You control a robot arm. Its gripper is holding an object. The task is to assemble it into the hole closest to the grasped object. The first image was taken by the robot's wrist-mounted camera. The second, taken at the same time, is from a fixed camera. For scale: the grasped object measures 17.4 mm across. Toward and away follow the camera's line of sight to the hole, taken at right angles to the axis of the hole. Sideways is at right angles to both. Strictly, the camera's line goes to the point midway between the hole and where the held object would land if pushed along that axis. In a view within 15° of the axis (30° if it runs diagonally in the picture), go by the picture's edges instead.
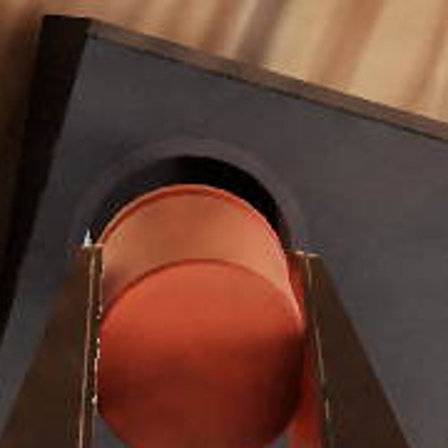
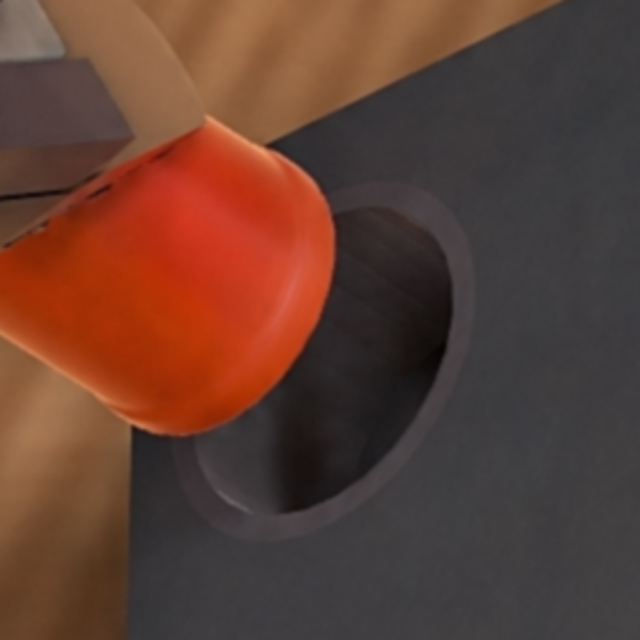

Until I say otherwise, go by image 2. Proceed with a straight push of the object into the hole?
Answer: Yes. It's lined up and straight, so guide it straight in.
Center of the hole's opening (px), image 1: (188, 258)
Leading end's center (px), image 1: (188, 279)
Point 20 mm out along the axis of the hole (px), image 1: (196, 315)
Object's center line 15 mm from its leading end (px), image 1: (195, 331)
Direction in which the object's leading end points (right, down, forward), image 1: [-0.03, -0.24, 0.97]
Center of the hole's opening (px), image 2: (321, 360)
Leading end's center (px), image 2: (220, 298)
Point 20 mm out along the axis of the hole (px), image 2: (90, 209)
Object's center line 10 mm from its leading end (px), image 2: (104, 225)
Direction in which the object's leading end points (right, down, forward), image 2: [0.63, 0.37, 0.68]
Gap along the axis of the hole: 0.0086 m
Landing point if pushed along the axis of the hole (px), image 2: (317, 361)
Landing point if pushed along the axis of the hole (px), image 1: (185, 257)
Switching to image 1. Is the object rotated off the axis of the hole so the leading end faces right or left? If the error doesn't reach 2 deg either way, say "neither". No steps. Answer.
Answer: neither
